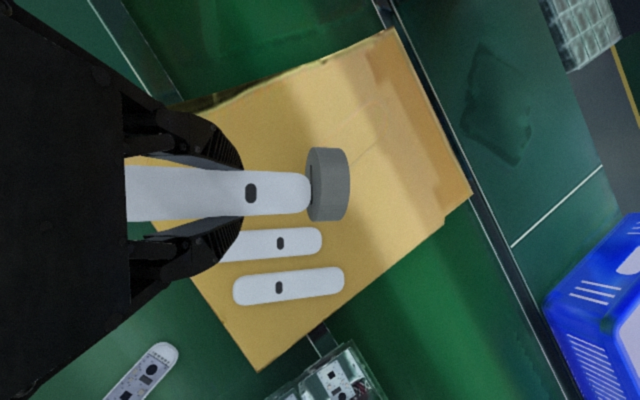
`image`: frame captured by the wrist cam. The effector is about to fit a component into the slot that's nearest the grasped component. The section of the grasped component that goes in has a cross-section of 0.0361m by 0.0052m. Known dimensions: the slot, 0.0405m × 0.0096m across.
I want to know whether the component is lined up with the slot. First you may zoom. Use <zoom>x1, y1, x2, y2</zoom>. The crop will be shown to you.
<zoom>140, 120, 330, 310</zoom>
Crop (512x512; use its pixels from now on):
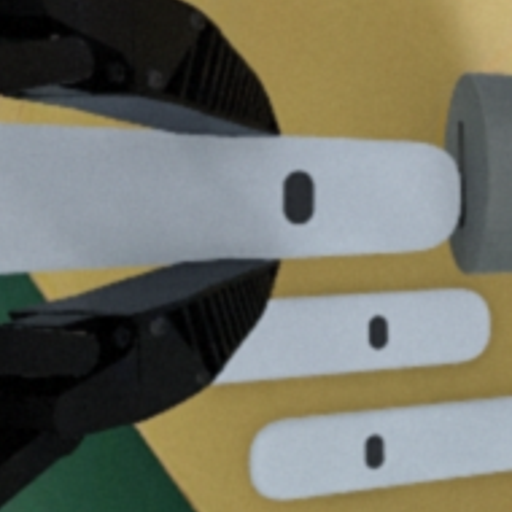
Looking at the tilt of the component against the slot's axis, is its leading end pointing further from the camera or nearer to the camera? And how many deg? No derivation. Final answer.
Further, 15°
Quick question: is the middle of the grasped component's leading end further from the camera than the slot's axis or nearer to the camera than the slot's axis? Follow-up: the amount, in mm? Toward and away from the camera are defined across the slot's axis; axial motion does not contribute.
Hard to tell from this view: probably between 13.0 mm nearer and 5.0 mm further. A closer look or another angle would help.
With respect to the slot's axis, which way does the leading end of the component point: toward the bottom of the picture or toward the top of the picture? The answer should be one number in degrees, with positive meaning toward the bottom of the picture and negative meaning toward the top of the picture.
0
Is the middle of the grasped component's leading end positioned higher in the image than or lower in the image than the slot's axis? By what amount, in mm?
Lower, 8.2 mm
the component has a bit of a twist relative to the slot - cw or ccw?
cw
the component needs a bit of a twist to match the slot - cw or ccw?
ccw
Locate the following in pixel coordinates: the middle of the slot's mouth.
(461, 174)
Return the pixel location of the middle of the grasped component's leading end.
(460, 196)
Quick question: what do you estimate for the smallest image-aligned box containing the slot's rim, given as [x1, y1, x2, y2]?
[458, 121, 465, 228]
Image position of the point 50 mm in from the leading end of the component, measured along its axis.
(325, 197)
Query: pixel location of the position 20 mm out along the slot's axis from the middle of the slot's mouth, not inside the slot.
(408, 174)
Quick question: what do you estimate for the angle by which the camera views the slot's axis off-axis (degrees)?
77°
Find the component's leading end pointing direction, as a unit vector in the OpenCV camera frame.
[0.86, -0.02, 0.51]
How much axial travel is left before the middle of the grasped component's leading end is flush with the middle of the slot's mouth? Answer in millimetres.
1.4 mm
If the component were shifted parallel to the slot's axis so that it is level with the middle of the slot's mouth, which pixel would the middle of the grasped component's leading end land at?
(464, 196)
